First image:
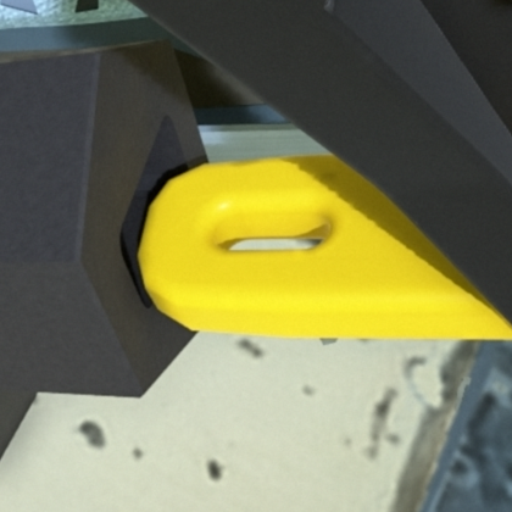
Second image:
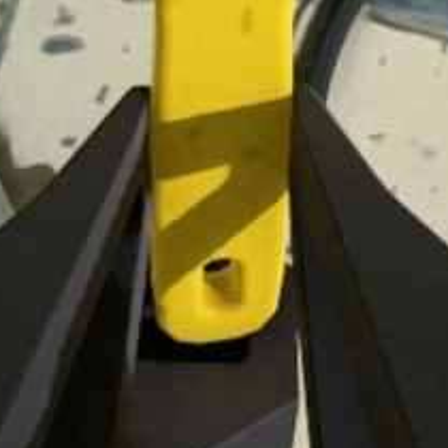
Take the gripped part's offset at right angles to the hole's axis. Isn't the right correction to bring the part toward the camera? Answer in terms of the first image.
No
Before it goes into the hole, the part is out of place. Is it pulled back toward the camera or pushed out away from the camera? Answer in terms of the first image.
Pulled back
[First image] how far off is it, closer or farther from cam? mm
closer, 5 mm
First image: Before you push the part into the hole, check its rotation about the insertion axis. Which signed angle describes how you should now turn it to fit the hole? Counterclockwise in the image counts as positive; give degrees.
-11°
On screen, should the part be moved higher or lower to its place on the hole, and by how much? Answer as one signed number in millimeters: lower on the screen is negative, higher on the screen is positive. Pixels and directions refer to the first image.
+5 mm
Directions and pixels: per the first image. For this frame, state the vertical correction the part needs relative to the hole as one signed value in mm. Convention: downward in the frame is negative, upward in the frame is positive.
+5 mm
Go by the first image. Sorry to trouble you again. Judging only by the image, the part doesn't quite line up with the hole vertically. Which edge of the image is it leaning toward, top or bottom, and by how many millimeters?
Bottom, 5 mm
